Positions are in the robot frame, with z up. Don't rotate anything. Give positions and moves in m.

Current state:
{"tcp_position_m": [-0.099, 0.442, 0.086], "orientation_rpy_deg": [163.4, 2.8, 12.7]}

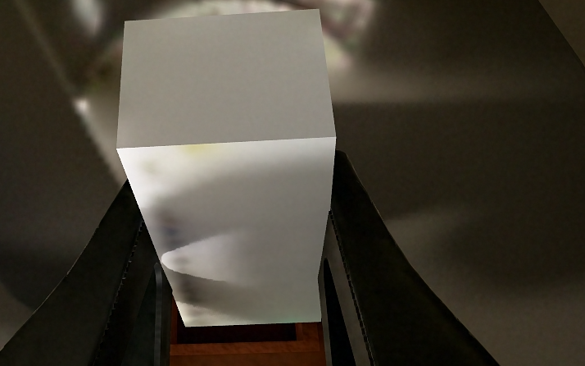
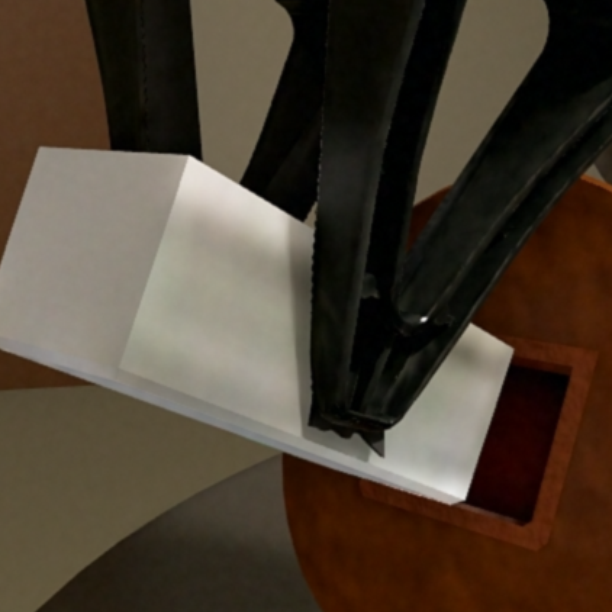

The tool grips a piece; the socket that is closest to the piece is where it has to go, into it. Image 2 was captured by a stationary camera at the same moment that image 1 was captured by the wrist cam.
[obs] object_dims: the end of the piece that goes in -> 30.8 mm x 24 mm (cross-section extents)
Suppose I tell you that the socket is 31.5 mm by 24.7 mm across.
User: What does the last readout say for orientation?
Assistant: [163.4, 2.8, 12.7]

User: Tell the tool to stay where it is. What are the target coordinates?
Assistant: [-0.099, 0.442, 0.086]
